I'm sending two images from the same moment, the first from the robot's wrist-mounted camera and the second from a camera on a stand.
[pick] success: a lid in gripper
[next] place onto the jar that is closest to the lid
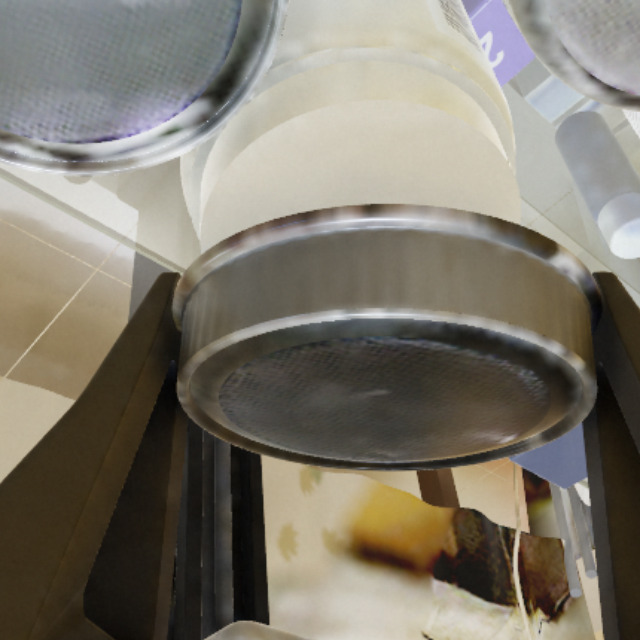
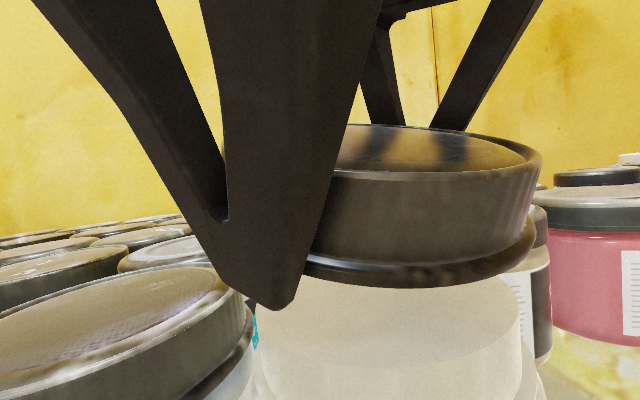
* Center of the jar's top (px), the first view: (361, 241)
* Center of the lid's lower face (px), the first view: (381, 325)
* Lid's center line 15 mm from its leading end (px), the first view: (382, 407)
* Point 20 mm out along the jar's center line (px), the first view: (375, 316)
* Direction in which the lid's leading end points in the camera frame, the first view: [0.04, -0.89, 0.46]
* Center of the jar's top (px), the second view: (374, 285)
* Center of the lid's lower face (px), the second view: (363, 197)
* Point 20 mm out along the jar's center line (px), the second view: (366, 209)
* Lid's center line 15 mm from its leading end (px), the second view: (368, 138)
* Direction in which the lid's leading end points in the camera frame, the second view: [-0.02, 0.93, 0.36]
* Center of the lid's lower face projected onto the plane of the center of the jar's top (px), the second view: (372, 284)
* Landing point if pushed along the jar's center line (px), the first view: (364, 237)
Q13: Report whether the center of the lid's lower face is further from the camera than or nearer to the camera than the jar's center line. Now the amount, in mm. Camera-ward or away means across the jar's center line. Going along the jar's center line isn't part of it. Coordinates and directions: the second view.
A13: Further, 1.0 mm
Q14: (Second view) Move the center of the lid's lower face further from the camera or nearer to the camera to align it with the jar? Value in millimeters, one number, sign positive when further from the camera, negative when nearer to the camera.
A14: -1.0
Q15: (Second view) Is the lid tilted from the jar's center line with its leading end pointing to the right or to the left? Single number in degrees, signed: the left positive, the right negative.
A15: 10
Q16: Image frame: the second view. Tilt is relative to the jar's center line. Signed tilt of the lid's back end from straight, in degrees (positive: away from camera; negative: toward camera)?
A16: -15°
